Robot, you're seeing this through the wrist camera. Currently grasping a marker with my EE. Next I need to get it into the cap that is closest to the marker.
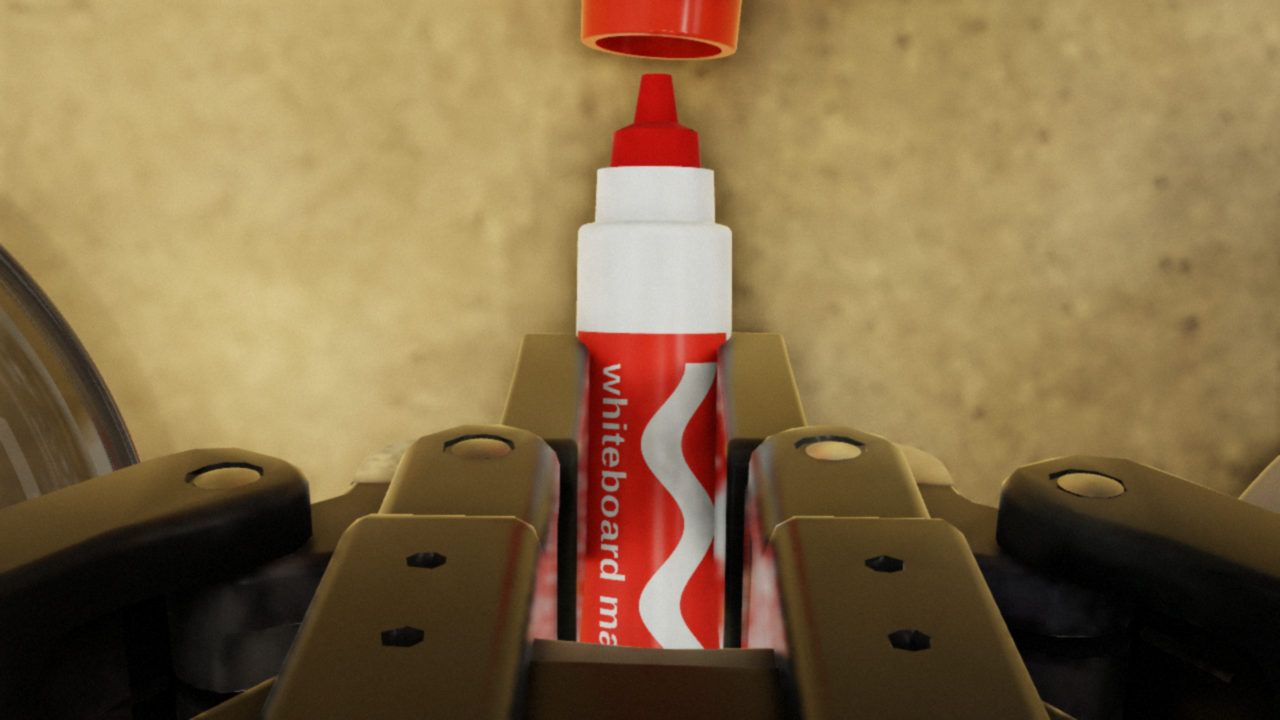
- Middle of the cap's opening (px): (658, 47)
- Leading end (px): (656, 75)
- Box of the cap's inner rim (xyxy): [594, 35, 721, 57]
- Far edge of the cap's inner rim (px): (657, 57)
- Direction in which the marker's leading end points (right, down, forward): [0.01, -1.00, -0.05]
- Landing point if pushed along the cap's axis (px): (658, 47)

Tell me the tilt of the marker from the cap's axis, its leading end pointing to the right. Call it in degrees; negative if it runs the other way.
-3

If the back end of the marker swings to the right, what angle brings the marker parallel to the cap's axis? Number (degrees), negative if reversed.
-3

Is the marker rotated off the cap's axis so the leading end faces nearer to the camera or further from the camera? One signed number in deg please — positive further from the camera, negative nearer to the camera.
0

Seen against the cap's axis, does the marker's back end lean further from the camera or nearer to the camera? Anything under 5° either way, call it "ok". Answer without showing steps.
ok
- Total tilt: 3°
